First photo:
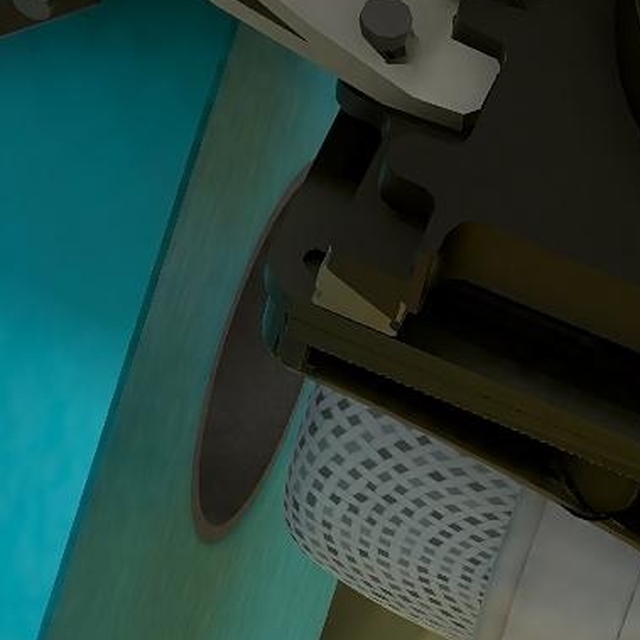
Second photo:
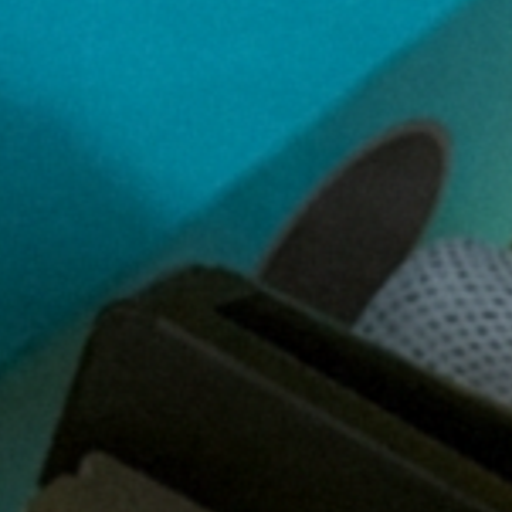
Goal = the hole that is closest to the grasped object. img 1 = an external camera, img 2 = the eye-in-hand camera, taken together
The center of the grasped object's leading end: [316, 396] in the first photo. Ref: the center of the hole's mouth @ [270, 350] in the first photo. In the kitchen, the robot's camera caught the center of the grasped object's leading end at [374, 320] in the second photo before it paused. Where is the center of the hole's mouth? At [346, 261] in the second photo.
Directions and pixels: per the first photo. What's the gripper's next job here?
Swing the grasped object's rear end 3.0 degrees toward the top of the picture and 5.0 degrees toward the viewer, pivoting on its leading end. Shift the grasped object 3.9 mm toward the top of the picture and 3.6 mm away from the viewer. Then guide it straight in.
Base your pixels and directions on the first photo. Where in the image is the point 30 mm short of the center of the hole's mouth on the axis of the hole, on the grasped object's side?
[489, 419]
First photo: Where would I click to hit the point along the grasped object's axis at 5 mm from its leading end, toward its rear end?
[352, 410]
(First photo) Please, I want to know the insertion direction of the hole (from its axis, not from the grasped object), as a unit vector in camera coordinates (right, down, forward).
[-0.93, -0.29, 0.21]
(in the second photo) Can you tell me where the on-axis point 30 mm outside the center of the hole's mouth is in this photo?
[503, 372]
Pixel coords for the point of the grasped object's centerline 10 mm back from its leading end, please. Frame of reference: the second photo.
[429, 354]
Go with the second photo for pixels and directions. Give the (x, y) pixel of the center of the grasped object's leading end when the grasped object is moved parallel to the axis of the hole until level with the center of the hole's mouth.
[330, 289]
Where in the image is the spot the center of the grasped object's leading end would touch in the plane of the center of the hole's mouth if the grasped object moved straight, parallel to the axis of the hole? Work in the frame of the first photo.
[254, 377]
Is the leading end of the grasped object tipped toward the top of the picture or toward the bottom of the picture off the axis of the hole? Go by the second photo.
Down
